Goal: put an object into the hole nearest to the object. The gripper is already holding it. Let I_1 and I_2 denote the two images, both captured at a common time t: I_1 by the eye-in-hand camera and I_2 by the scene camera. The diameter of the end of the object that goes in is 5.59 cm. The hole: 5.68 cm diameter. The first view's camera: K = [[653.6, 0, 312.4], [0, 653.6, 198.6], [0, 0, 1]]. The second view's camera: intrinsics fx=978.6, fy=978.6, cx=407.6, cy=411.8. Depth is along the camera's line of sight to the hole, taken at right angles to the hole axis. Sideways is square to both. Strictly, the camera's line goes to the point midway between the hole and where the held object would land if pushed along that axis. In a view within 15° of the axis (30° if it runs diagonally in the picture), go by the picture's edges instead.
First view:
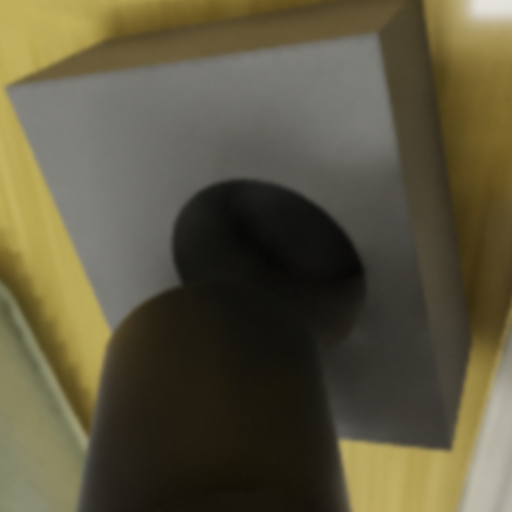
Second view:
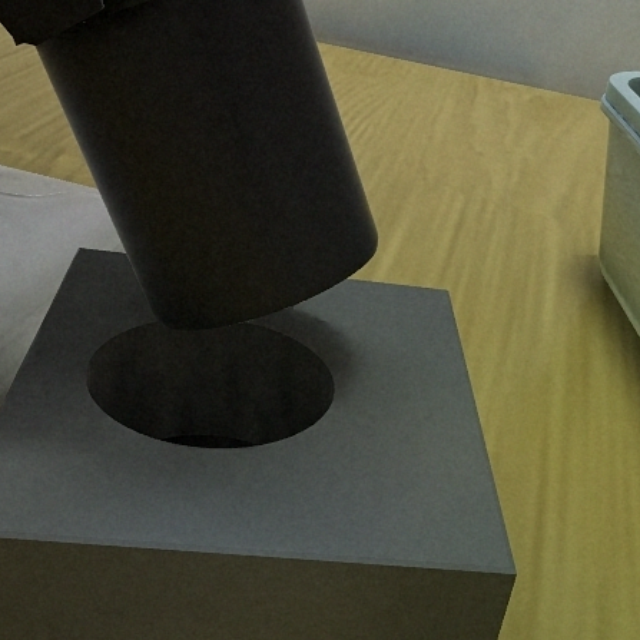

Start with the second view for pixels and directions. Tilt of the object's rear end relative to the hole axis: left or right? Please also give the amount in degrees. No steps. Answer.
left, 25 degrees
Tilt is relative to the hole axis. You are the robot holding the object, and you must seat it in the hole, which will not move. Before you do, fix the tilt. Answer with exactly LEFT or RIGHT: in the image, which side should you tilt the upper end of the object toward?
RIGHT
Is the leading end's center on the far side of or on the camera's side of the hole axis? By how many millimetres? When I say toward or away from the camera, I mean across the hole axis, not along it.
far side, 14.3 mm
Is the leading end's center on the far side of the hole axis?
yes
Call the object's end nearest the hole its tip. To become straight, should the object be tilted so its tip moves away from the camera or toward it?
It should be tilted so its tip moves away from the camera.
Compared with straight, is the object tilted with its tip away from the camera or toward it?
It's tilted with its tip toward the camera.
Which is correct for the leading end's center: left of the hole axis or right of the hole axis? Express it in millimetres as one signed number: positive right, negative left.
11.2
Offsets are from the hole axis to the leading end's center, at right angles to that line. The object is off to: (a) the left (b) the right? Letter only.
b
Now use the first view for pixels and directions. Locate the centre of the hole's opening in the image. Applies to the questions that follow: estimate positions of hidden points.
(265, 272)
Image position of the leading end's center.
(214, 359)
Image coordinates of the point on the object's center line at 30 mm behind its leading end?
(215, 457)
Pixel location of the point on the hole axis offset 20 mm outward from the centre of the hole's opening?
(233, 318)
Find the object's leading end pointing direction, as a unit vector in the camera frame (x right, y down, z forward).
[-0.13, -0.53, 0.84]
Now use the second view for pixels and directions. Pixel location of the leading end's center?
(269, 281)
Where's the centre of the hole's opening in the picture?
(213, 376)
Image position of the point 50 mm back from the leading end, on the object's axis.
(189, 69)
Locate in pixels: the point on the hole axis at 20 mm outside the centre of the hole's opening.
(218, 300)
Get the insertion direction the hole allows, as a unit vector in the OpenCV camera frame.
[-0.16, 0.83, 0.54]
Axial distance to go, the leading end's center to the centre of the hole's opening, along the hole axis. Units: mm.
19.1 mm
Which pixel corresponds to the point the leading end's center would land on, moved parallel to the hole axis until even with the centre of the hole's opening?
(262, 350)
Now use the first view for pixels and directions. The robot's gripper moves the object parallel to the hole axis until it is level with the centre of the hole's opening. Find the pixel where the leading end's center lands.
(244, 314)
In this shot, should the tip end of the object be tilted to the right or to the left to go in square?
It should be tilted to the right.
